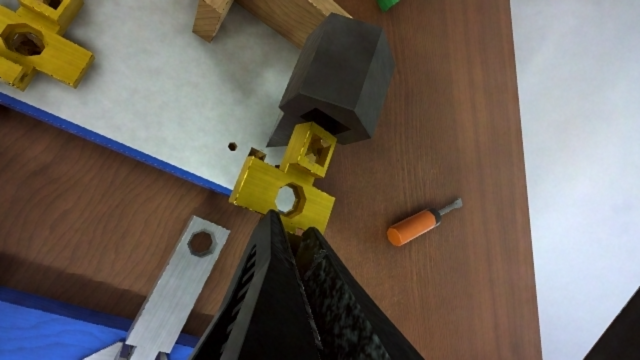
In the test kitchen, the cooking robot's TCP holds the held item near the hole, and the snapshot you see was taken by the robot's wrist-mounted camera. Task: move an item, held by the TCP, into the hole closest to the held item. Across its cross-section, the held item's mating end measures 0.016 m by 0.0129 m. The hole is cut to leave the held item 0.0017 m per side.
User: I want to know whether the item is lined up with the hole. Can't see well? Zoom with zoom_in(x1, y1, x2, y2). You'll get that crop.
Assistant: zoom_in(240, 80, 400, 240)
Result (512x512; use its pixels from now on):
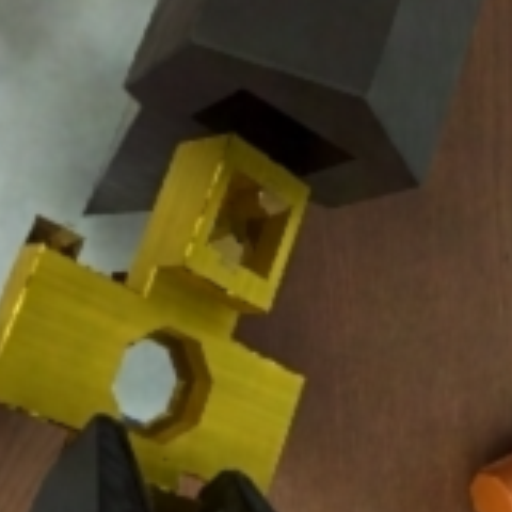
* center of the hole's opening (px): [271, 137]
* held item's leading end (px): [245, 164]
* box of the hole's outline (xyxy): [188, 87, 357, 179]
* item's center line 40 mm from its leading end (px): [150, 427]
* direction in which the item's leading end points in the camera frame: [0.32, -0.92, 0.22]
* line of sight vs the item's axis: 69°
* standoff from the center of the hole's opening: 3 mm
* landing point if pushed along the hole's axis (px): [252, 144]
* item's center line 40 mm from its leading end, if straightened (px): [148, 426]
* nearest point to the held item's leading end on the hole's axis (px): [263, 158]
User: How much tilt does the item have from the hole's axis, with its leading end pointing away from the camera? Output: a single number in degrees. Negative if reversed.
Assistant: -1
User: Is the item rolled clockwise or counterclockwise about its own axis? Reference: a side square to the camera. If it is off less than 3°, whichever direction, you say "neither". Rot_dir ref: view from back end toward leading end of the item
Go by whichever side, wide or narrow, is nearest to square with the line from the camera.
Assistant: clockwise
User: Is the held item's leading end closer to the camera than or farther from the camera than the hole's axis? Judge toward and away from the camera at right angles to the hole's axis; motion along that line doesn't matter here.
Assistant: farther
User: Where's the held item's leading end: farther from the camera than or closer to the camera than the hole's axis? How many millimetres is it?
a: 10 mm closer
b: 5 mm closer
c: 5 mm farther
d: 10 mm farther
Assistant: c
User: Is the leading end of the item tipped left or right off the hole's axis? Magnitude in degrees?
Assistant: 0°
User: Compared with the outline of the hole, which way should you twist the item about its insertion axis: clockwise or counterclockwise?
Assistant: Twist it counterclockwise.
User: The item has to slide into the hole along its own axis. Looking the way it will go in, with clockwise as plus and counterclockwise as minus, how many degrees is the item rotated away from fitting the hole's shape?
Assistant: +10°
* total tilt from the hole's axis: 1°
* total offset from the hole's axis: 5 mm
